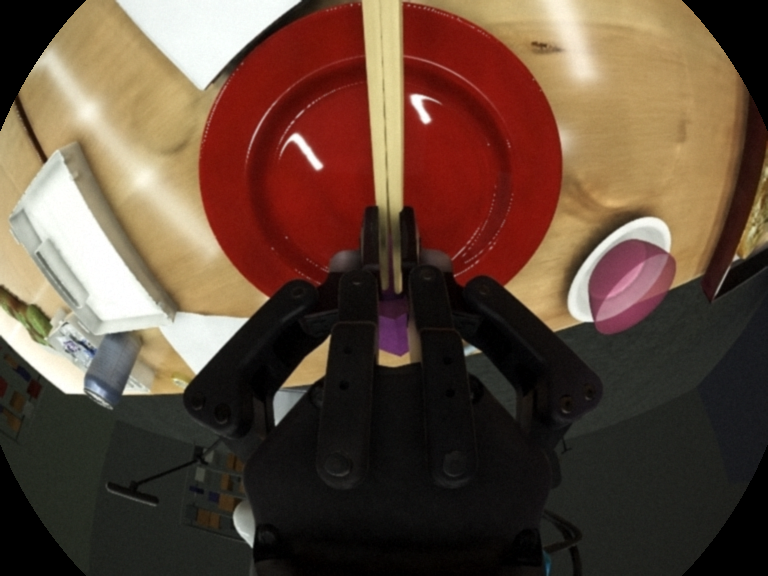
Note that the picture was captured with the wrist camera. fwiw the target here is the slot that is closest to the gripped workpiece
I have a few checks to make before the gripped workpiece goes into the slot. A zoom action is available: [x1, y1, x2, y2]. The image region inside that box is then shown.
[340, 220, 440, 320]
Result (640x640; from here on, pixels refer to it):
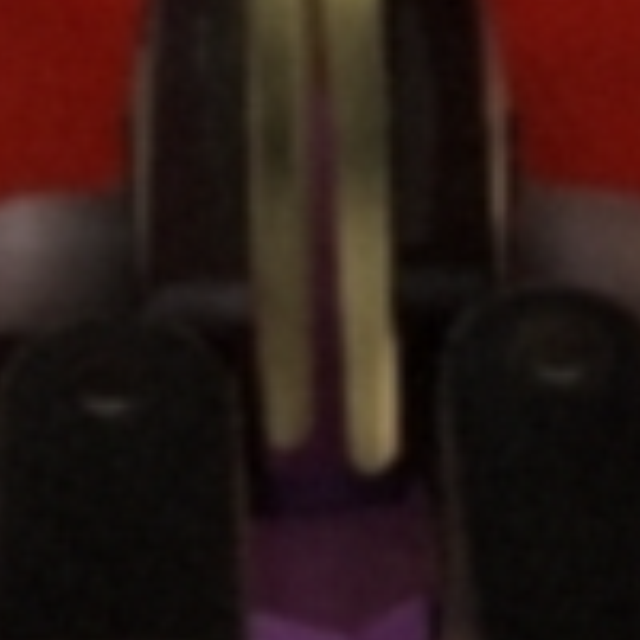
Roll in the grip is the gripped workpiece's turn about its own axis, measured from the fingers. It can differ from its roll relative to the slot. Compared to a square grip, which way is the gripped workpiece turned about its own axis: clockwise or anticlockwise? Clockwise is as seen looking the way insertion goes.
clockwise
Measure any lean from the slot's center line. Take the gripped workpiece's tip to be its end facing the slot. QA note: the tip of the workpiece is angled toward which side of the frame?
Left
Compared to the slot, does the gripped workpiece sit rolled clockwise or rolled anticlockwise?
clockwise
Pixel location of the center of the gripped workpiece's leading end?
(330,443)
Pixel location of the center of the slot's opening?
(333,489)
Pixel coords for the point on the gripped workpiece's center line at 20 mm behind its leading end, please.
(326,267)
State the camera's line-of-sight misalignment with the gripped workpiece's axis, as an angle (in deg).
44
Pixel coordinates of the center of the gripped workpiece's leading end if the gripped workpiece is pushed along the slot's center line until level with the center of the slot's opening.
(335,473)
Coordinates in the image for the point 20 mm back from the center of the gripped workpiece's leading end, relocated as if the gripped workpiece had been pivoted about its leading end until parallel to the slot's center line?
(301,265)
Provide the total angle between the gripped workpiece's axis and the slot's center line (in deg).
6
